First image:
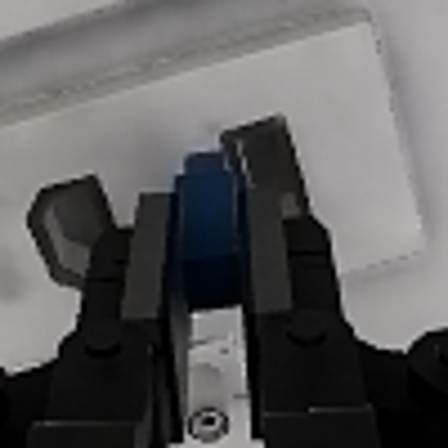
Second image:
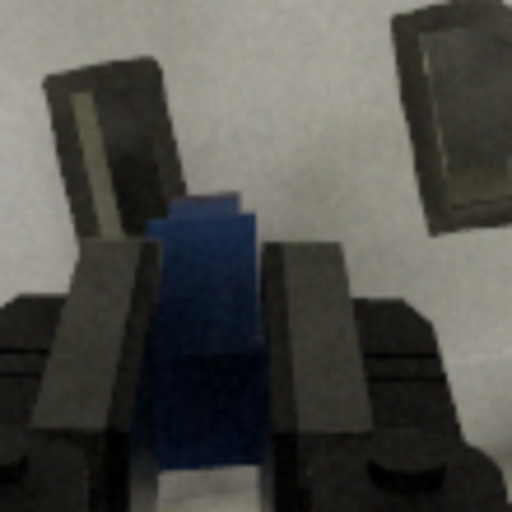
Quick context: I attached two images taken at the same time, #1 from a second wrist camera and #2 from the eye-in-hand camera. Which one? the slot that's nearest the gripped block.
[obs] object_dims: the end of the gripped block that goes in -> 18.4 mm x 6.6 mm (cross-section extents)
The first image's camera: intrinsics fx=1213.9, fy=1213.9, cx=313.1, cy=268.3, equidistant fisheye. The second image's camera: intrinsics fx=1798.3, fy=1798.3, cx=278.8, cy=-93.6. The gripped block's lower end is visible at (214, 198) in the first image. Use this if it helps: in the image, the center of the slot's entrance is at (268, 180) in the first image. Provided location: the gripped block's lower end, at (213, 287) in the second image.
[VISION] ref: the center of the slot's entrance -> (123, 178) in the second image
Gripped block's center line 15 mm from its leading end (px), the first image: (213, 246)
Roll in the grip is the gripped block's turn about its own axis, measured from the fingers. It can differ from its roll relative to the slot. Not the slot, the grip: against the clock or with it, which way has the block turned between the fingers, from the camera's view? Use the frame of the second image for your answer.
against
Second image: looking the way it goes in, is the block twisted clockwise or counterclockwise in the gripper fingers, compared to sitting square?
counterclockwise
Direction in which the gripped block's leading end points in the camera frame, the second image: [-0.02, -0.17, 0.98]
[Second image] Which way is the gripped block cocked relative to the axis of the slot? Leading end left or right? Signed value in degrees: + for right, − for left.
-4
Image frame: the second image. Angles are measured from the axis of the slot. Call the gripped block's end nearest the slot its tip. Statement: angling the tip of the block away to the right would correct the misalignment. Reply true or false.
true
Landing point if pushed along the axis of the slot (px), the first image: (208, 160)
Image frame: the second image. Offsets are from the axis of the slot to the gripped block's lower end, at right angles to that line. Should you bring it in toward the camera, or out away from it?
In toward the camera
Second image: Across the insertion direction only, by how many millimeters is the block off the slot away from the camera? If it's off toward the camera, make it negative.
+1.9 mm
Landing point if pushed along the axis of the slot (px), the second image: (226, 231)
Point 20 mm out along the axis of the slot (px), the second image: (91, 253)
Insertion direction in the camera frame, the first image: [-0.14, -0.53, 0.83]
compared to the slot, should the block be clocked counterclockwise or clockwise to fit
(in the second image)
counterclockwise
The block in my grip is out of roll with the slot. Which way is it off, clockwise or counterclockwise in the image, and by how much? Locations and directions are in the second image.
Clockwise, by 6°.
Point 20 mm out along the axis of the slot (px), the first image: (281, 236)
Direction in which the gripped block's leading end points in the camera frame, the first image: [-0.06, -0.55, 0.83]
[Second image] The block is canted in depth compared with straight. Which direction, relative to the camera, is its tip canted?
Away from the camera
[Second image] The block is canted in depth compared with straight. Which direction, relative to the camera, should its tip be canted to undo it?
Toward the camera
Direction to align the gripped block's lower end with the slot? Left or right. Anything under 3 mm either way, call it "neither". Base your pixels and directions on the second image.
Left
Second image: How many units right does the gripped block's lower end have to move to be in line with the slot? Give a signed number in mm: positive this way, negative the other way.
-11.7
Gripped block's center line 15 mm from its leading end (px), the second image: (210, 354)
